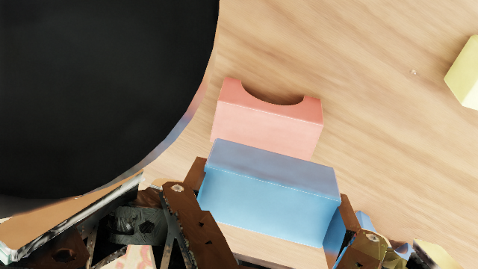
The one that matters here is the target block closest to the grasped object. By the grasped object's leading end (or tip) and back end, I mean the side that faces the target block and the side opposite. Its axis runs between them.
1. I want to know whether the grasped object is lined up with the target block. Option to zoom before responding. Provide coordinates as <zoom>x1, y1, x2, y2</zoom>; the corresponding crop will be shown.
<zoom>140, 49, 360, 269</zoom>
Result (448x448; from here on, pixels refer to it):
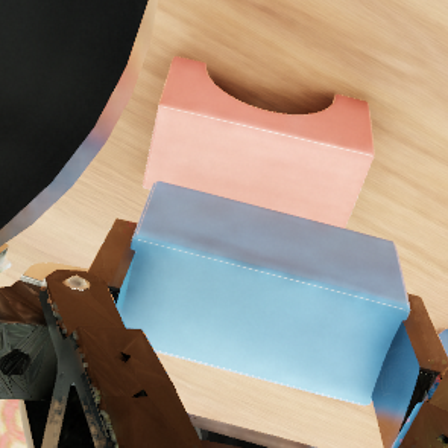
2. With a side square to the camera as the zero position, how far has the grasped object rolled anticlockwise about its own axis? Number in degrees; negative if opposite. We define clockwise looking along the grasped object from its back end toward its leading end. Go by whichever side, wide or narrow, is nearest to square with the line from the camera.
-11
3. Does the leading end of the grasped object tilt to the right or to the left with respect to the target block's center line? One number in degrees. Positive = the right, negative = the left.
1
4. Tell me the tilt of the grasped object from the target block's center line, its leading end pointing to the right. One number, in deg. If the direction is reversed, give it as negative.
1
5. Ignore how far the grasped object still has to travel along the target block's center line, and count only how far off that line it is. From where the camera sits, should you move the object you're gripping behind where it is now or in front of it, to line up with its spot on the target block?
In front
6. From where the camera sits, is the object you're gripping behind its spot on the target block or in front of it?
Behind
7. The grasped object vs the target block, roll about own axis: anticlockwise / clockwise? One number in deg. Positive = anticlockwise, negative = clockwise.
-1
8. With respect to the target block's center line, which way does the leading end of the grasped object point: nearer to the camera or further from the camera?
Further
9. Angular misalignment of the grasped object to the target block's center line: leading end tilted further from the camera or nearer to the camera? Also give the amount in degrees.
Further, 9°
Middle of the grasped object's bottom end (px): [260, 257]
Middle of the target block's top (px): [255, 172]
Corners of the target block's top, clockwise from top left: [158, 104], [376, 153], [344, 236], [141, 190]
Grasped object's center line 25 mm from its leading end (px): [255, 317]
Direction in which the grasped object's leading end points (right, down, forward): [0.11, -0.42, 0.90]
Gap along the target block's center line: 33.1 mm
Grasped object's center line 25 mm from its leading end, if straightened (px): [256, 331]
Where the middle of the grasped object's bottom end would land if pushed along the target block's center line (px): [266, 180]
